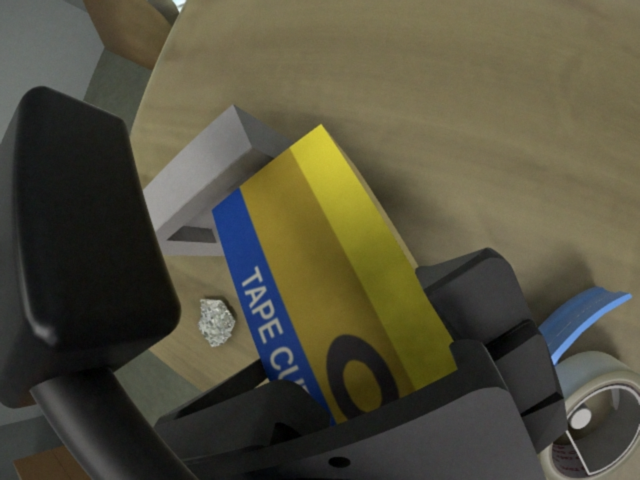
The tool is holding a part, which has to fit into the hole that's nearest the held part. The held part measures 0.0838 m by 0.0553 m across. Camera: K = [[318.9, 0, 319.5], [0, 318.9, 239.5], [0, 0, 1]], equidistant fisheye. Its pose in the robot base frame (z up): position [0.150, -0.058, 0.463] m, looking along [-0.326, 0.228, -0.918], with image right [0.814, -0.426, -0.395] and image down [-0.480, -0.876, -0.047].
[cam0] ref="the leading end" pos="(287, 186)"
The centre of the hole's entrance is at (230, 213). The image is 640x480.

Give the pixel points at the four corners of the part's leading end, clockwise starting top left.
(211, 210), (321, 123), (356, 167), (263, 234)
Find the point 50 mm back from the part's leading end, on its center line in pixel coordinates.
(318, 251)
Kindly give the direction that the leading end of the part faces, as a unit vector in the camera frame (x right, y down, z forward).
[-0.40, -0.81, 0.44]
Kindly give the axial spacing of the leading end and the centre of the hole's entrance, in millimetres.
10.1 mm
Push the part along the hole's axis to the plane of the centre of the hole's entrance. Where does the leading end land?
(281, 174)
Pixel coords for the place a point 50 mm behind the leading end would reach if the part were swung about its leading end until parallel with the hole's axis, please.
(320, 256)
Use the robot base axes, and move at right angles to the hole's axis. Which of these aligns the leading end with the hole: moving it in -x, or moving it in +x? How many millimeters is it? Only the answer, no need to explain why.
-x, 49.4 mm
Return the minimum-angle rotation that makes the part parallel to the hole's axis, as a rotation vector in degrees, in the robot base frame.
[12, 0, -5]
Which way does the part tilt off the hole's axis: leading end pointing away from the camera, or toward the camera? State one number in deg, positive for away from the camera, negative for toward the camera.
13
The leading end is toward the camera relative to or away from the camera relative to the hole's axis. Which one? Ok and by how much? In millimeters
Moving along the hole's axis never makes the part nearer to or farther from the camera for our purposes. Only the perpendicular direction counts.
toward, 25.2 mm
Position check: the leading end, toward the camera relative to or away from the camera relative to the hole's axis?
toward
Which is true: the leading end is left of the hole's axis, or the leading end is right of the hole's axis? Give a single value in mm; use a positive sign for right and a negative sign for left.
42.7
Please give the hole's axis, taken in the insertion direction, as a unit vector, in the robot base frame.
[0.00, 1.00, 0.00]
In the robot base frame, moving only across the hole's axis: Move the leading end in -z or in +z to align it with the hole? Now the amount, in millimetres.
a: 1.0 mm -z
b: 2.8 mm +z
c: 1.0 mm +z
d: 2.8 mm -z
d
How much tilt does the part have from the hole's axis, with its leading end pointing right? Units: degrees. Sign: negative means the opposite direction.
1
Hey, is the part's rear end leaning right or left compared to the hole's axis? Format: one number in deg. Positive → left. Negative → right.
1
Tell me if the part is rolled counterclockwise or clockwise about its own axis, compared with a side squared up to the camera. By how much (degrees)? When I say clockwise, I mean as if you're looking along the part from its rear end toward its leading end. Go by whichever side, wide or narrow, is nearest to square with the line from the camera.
counterclockwise, 18 deg
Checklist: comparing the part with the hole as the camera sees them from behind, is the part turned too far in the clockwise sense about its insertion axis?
Yes
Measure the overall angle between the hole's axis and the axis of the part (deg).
13 deg
